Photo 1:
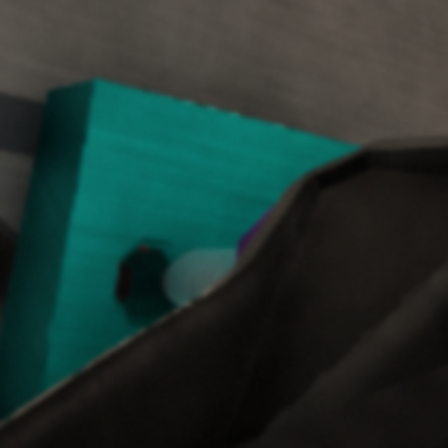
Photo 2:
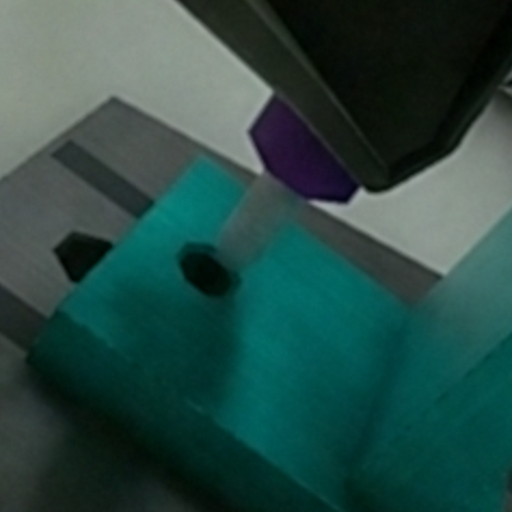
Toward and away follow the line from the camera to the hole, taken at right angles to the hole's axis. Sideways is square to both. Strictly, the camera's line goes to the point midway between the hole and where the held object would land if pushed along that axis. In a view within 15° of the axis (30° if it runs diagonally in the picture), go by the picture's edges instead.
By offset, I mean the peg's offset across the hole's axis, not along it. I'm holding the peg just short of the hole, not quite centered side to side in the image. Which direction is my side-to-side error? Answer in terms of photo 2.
Rightward.
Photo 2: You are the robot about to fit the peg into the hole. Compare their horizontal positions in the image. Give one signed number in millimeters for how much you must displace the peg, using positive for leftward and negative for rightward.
+2 mm
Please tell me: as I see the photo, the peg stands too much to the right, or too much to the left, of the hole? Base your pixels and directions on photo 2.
Too much to the right
